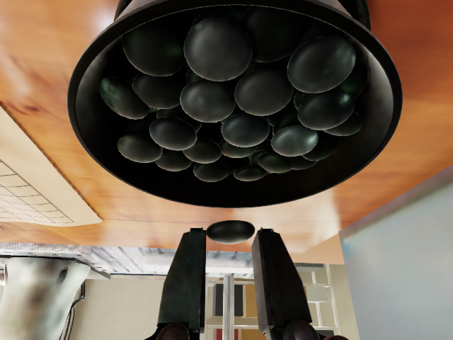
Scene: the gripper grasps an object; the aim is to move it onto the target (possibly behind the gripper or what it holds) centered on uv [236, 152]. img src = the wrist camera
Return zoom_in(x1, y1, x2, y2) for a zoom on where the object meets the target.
zoom_in(140, 110, 290, 260)
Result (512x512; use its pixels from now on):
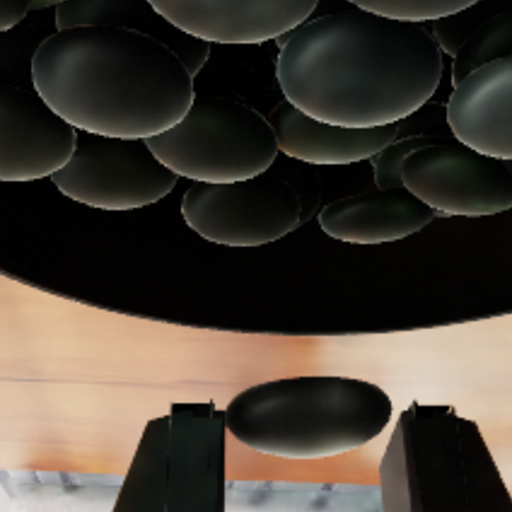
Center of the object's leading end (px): (307, 399)
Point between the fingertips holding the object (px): (306, 410)
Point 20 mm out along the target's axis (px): (331, 262)
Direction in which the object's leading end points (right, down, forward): [-0.05, -0.87, 0.50]
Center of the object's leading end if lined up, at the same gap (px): (332, 404)
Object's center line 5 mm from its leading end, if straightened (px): (307, 438)
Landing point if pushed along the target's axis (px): (309, 136)

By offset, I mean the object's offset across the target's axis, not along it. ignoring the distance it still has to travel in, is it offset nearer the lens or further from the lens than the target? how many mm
nearer the lens, 2.1 mm

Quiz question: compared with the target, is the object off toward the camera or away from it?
Toward it

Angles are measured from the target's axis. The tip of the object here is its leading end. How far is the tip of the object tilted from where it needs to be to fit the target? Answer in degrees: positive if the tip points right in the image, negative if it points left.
-4°

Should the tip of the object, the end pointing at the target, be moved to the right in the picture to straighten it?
Yes
